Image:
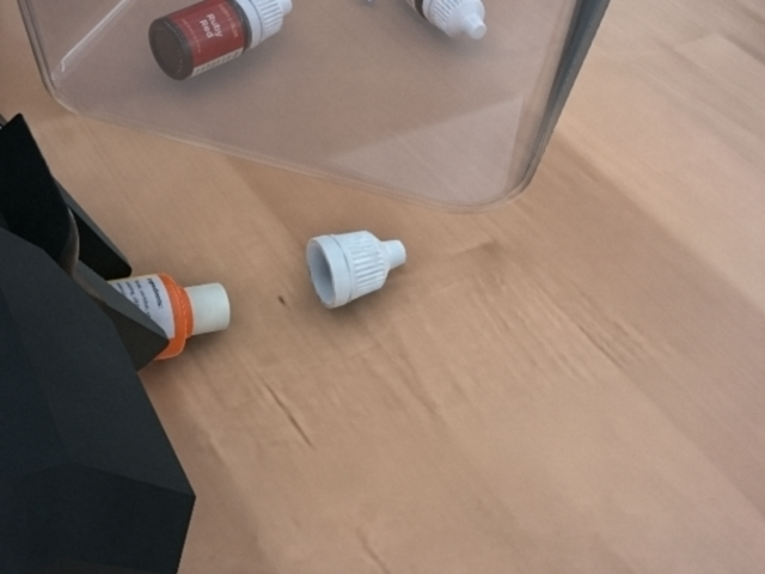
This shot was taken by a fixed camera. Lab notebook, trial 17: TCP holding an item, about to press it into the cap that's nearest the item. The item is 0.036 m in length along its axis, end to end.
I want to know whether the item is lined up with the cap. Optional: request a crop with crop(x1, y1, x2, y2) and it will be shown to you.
crop(90, 170, 360, 440)
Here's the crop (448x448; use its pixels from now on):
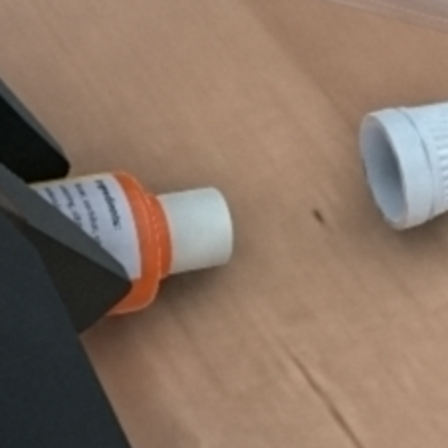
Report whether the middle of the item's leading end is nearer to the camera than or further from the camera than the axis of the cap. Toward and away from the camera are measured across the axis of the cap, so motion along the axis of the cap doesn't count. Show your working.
Leading end at (217, 225), cap at (382, 172)
Gap along the axis ≈ 24.2 mm
Pushed straight in, it lands at (377, 181)
Its miss has a component of 7.5 px further from the camera
Scale that way ≈ 2.18 px/mm
Offset = 7.5 / 2.18 = 3.4 mm
Final answer: Further
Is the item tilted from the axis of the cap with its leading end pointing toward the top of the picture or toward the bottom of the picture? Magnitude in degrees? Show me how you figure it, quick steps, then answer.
Leading end at (217, 225)
10 mm back along its center line: (148, 237)
If it were straight, that would be at (147, 245)
The difference has a component of 7.4 px toward the top of the picture
At about 7.35 px/mm, that's 7.4 / 7.35 = 1.0 mm
Its rear end leans asin(1.0 / 10) = 6° that way, so its leading end points toward the bottom of the picture
Final answer: 6 deg down
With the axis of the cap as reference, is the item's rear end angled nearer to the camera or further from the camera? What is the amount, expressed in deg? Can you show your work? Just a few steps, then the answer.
If it were straight, the item would be seen about 78° from end-on
It's seen about 69° from end-on
Its rear end leans 78 - 69 = 9° nearer to the camera, so its leading end points further from the camera
Final answer: 9 deg nearer
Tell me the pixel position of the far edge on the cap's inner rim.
(367, 176)
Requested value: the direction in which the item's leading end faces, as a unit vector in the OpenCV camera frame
[0.85, -0.15, 0.51]
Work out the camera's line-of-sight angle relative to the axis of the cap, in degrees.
72
